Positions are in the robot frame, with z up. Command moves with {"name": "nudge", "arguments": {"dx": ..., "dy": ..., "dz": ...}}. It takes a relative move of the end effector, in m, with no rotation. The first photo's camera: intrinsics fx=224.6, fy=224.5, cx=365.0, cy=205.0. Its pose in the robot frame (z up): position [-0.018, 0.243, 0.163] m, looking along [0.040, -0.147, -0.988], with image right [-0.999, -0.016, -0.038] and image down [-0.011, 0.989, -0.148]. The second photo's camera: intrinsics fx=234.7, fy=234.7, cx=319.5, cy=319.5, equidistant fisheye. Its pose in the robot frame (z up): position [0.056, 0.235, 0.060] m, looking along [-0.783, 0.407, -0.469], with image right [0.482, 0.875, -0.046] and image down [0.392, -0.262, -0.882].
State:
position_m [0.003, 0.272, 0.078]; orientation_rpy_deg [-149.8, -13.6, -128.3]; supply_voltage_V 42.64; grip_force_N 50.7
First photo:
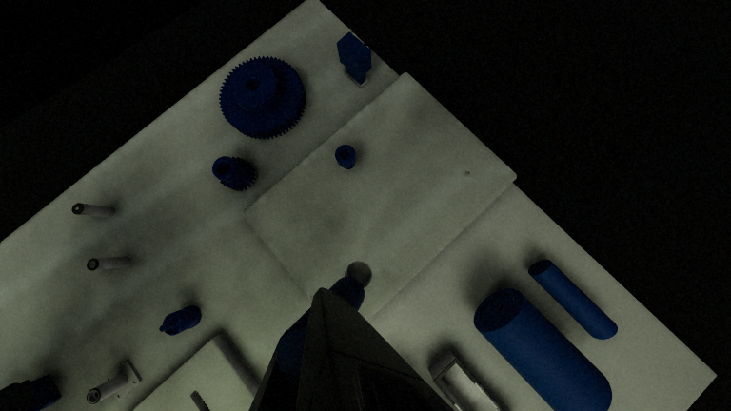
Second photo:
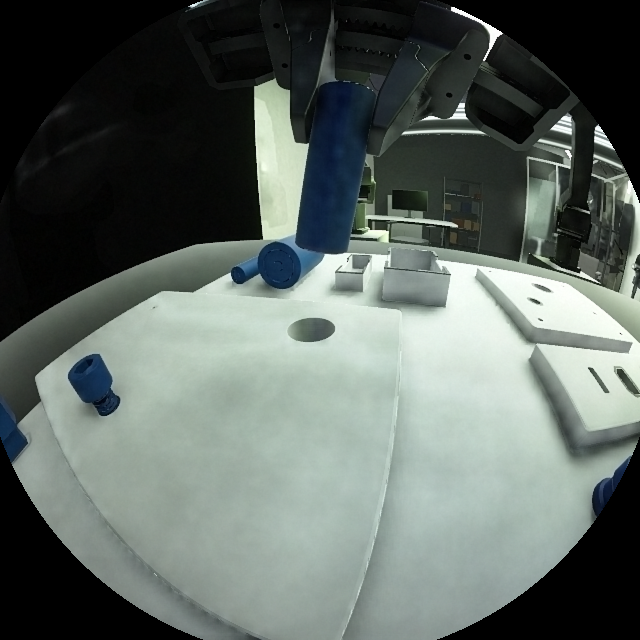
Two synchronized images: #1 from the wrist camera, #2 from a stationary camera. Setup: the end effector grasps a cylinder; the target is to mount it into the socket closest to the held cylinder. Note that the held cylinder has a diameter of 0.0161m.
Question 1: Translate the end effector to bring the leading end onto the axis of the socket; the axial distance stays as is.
{"name": "nudge", "arguments": {"dx": -0.003, "dy": -0.004, "dz": 0.000}}
